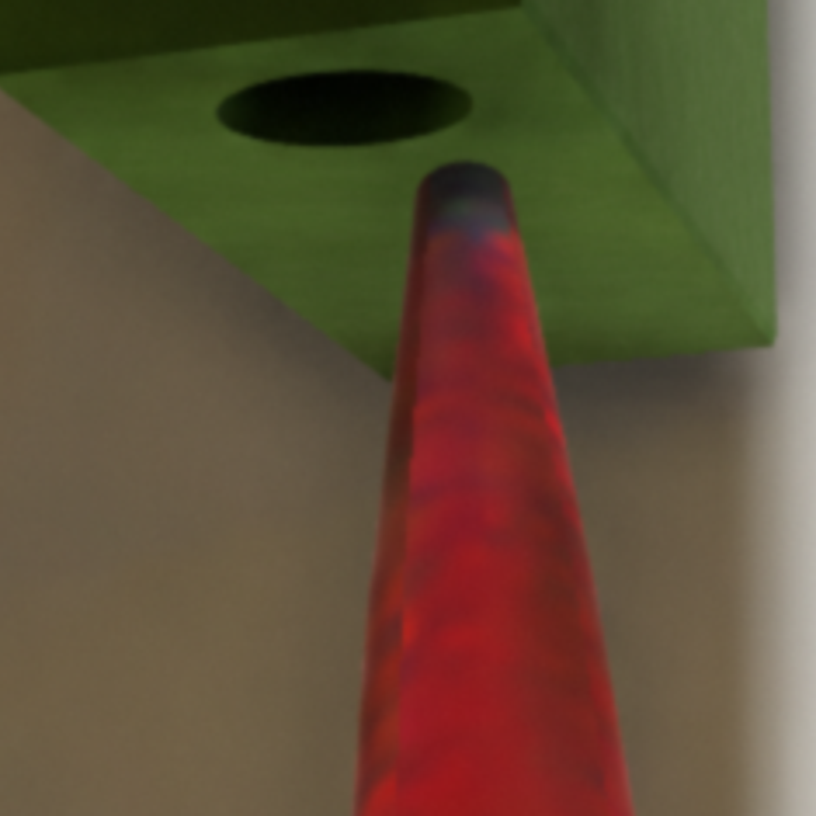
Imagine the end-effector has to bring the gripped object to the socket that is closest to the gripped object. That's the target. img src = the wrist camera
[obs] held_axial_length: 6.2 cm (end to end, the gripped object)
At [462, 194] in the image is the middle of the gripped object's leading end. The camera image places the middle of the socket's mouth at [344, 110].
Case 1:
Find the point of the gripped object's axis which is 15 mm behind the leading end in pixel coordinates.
[478, 498]
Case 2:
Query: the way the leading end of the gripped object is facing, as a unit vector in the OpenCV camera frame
[0.00, -0.84, 0.54]
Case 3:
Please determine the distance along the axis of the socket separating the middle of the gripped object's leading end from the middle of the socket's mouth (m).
0.0028
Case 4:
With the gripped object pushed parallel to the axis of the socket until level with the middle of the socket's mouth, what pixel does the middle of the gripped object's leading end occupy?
[460, 120]
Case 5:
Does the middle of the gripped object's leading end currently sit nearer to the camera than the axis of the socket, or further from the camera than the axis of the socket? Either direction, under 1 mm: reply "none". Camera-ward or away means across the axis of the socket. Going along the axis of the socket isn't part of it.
further
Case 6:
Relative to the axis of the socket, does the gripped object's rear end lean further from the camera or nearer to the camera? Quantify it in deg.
30° nearer
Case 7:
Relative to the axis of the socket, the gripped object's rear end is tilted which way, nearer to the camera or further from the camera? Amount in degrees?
30° nearer
